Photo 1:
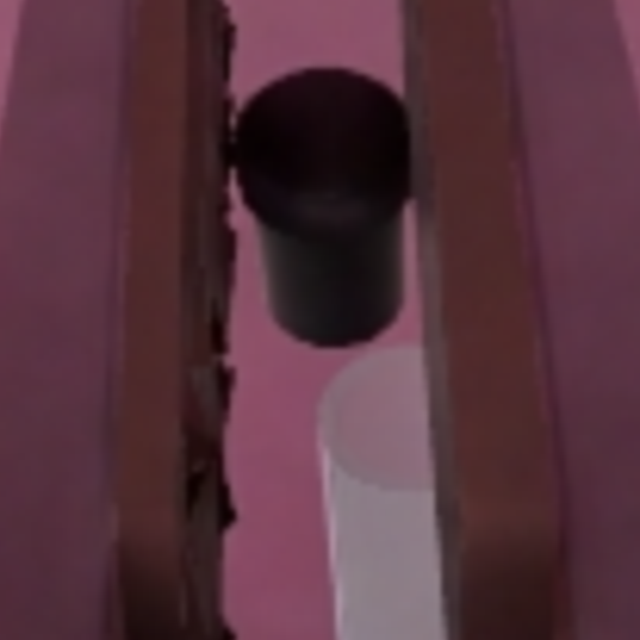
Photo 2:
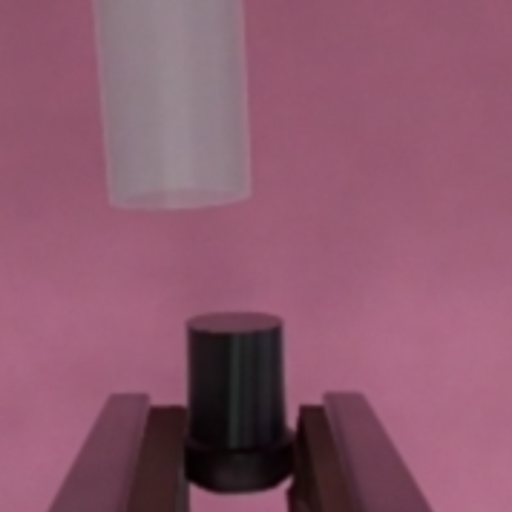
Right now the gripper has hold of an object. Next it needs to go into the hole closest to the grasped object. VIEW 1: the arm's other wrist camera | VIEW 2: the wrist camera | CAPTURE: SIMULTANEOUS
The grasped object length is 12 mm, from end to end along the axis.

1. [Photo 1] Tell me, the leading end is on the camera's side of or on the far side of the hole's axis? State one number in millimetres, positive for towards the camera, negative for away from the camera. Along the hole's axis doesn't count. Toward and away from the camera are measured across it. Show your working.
Photo 1: leading end at [335, 290], hole at [411, 417]
Photo 2: leading end at [234, 321], hole at [179, 197]
Let g be the gap along the axis, d the offset away from photo 1's camera, and s the offset to the right in photo 1
s ≈ -3.3 mm
In photo 1 it looks 6.1 mm out along the axis: 0.66 g + 0.75 d + 0.01 s = 6.1
In photo 2 it looks 9.0 mm out along the axis: 0.99 g - 0.15 d - 0.01 s = 9.0
Solving: g = 9.1 mm, d = 0.2 mm
Final answer: -0.2
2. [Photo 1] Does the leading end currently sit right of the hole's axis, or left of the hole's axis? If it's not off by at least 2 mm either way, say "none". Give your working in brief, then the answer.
Leading end at [335, 290], hole at [411, 417]
Gap along the axis ≈ 9.1 mm
Pushed straight in, it lands at [346, 417]
Its miss has a component of 64.6 px left
Scale that way ≈ 19.69 px/mm
Offset = 64.6 / 19.69 = 3.3 mm
Final answer: Left
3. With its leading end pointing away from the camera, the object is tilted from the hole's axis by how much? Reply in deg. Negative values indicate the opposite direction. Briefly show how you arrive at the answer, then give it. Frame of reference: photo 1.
If it were straight, the object would be seen about 44° from end-on
It's seen about 40° from end-on
Its rear end leans 44 - 40 = 4° towards the camera, so its leading end points away from the camera
Final answer: 4
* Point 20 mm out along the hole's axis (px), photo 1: [390, 122]
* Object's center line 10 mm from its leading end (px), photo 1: [324, 150]
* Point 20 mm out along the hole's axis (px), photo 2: [195, 463]
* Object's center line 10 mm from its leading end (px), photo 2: [237, 453]
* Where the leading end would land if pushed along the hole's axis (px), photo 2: [228, 194]
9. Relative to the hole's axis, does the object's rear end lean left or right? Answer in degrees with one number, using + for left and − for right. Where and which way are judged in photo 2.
1
